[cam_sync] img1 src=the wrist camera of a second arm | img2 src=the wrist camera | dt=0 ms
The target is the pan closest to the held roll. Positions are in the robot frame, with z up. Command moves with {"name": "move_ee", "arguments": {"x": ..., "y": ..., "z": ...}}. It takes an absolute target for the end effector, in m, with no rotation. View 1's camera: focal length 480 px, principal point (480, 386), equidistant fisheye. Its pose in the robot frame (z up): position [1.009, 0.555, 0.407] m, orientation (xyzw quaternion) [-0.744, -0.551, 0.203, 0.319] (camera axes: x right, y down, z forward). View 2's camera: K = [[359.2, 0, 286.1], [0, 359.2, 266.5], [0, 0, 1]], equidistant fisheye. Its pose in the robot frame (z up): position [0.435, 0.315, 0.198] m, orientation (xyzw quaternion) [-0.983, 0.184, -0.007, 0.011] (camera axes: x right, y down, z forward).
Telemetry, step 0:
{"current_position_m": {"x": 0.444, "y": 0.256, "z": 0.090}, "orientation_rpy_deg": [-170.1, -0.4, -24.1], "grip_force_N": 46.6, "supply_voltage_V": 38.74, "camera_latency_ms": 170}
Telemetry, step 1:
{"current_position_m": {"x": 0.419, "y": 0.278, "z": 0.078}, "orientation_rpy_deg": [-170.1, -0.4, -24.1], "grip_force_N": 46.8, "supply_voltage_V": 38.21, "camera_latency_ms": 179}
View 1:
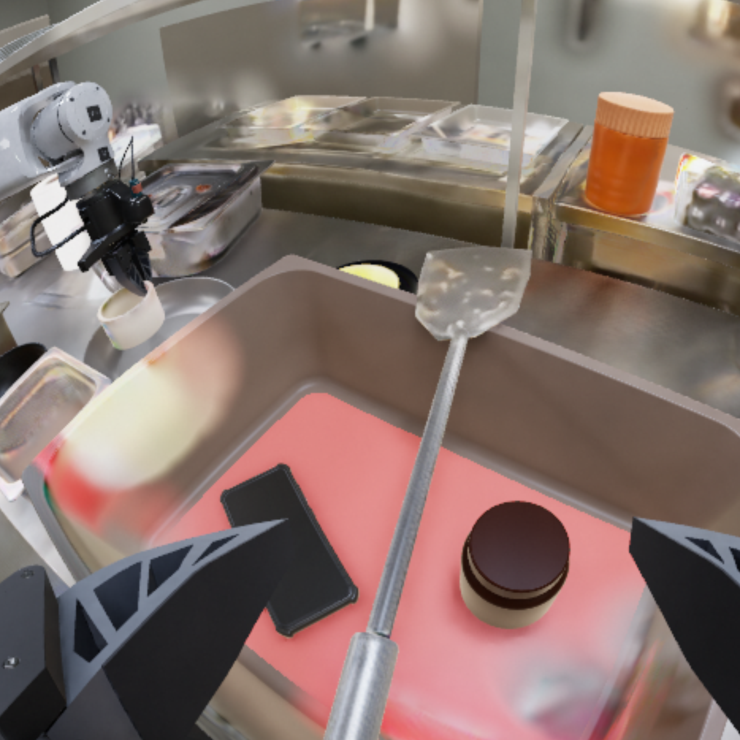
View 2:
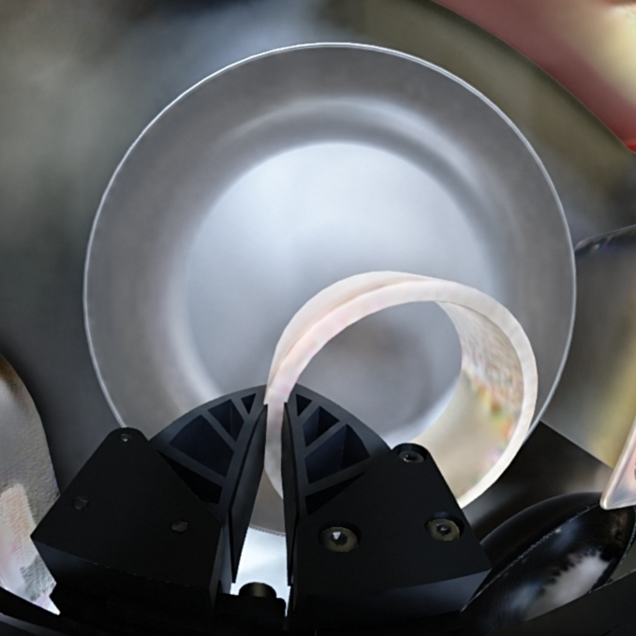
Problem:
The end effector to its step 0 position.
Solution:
{"name": "move_ee", "arguments": {"x": 0.444, "y": 0.256, "z": 0.090}}
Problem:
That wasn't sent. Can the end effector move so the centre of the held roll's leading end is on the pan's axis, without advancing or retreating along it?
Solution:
{"name": "move_ee", "arguments": {"x": 0.424, "y": 0.310, "z": 0.078}}
